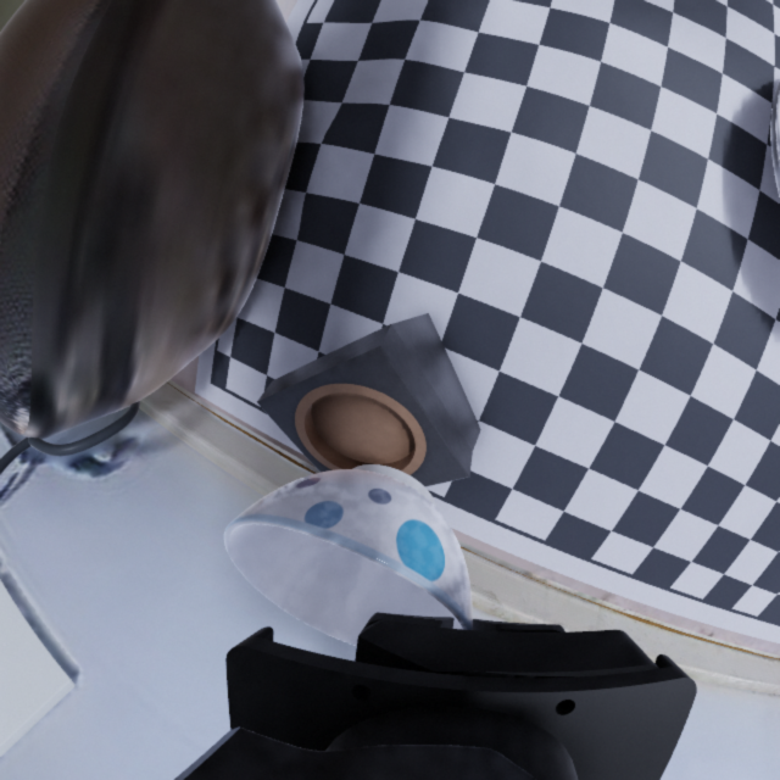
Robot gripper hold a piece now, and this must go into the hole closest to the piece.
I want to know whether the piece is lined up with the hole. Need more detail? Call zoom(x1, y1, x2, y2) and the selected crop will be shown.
zoom(240, 290, 580, 630)
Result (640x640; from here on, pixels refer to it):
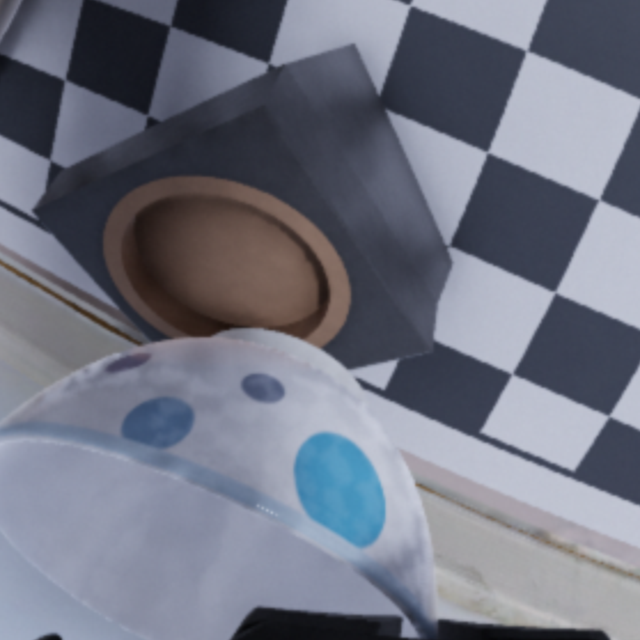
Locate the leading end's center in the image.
(280, 393)
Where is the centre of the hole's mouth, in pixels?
(222, 280)
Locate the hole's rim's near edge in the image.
(244, 202)
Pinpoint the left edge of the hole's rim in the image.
(121, 243)
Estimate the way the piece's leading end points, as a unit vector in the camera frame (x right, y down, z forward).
[0.34, -0.55, 0.76]
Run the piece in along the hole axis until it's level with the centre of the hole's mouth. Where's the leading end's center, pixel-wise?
(304, 310)
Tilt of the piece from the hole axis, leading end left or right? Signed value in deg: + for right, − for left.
7
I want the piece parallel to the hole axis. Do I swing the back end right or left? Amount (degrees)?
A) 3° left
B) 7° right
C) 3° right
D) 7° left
B
